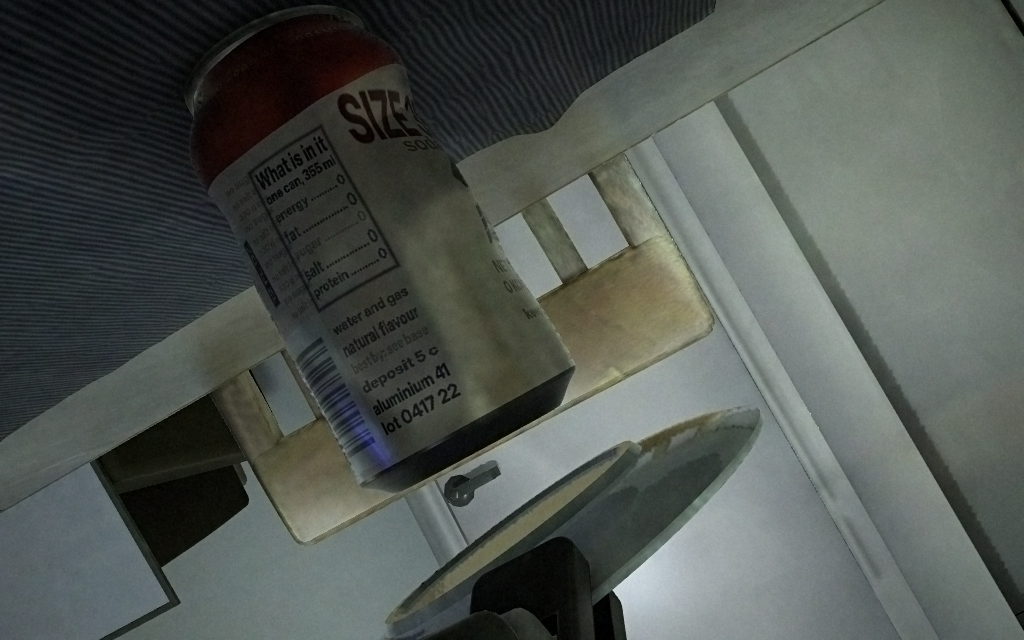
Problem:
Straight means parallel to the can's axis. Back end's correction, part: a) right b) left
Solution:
b
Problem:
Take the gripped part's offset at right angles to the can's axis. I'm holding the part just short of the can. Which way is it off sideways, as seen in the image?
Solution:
Left.
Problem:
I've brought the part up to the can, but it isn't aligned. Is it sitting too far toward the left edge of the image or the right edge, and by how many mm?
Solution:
The left edge, 1.1 mm
